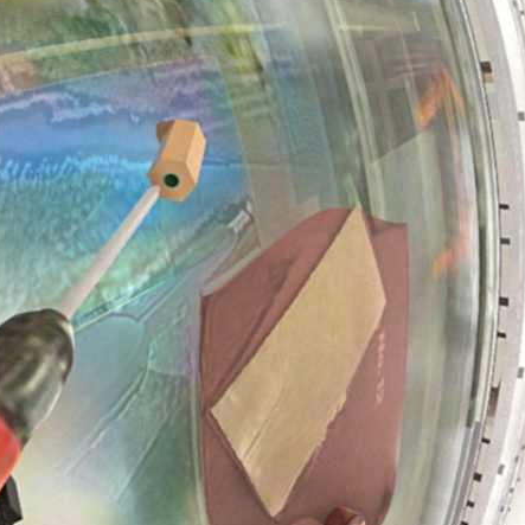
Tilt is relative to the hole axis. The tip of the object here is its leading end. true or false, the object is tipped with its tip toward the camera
true

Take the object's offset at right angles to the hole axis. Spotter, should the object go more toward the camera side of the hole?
Yes

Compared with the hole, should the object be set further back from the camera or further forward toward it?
Further forward

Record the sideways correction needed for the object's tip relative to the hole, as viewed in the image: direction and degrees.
Left, 8.6°

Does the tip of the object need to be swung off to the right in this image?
No.

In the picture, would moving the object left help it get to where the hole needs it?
No

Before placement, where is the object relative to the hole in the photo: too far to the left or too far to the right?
It's too far to the left.

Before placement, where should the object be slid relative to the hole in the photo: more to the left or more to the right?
It should be slid more to the right.
